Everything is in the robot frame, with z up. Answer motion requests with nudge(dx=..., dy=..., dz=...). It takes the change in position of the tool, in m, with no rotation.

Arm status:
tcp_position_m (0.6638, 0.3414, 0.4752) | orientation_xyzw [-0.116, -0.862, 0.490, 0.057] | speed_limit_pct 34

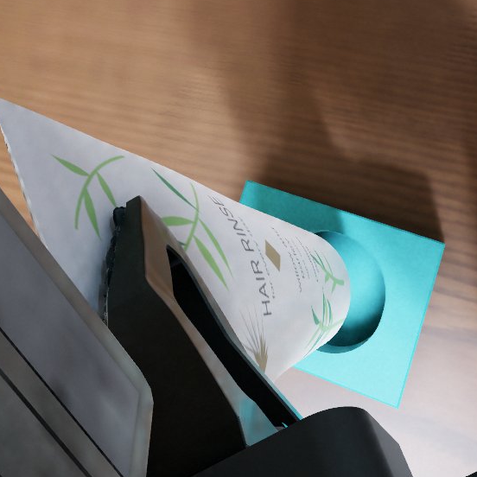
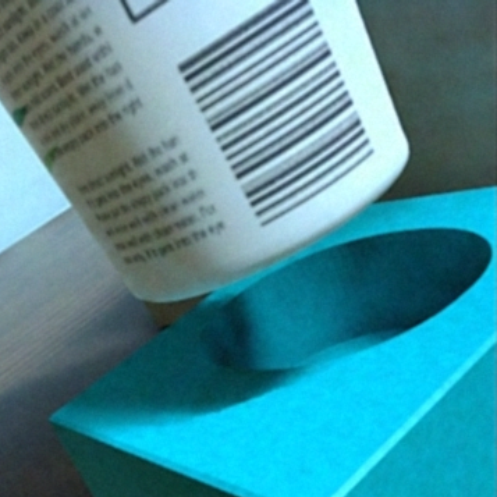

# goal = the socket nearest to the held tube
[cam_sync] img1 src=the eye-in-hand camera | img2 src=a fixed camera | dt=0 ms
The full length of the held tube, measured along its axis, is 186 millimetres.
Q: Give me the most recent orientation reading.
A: [-0.116, -0.862, 0.490, 0.057]
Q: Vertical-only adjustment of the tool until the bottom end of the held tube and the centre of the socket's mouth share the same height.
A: nudge(dx=0.0000, dy=0.0000, dz=-0.0206)
